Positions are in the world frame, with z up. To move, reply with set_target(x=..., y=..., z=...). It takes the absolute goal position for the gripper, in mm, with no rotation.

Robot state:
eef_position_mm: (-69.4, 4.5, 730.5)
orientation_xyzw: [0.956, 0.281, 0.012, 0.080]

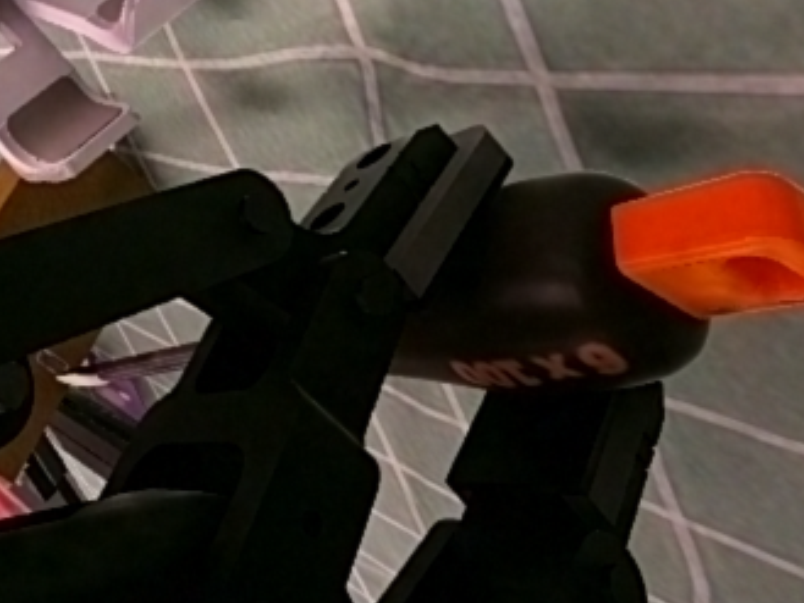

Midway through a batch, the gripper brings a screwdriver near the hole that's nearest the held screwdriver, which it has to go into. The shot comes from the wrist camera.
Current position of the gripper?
(-69.4, 4.5, 730.5)
